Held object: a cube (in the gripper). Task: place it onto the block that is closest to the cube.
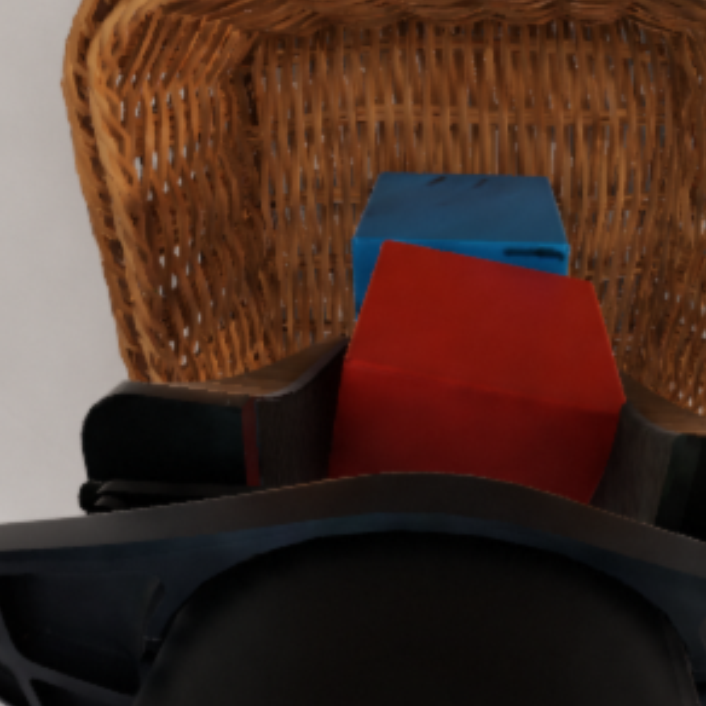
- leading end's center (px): [467, 348]
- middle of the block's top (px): [457, 336]
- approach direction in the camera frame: [0.11, -0.45, 0.89]
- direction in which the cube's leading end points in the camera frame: [0.11, -0.45, 0.89]
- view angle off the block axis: 32.1°
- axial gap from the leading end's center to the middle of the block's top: 1 mm
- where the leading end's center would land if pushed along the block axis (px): [467, 345]

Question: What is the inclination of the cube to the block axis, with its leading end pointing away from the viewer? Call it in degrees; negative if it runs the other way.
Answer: -0.3

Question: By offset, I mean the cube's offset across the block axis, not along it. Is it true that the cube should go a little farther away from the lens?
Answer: No

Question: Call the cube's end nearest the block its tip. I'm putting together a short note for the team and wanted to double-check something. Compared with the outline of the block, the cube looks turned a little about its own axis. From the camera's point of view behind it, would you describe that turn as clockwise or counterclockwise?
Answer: Clockwise

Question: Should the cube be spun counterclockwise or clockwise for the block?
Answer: Counterclockwise

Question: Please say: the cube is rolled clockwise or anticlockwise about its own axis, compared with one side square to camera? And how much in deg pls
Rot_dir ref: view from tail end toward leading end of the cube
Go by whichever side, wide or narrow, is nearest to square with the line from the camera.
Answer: 10.3° clockwise
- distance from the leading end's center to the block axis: 3 mm
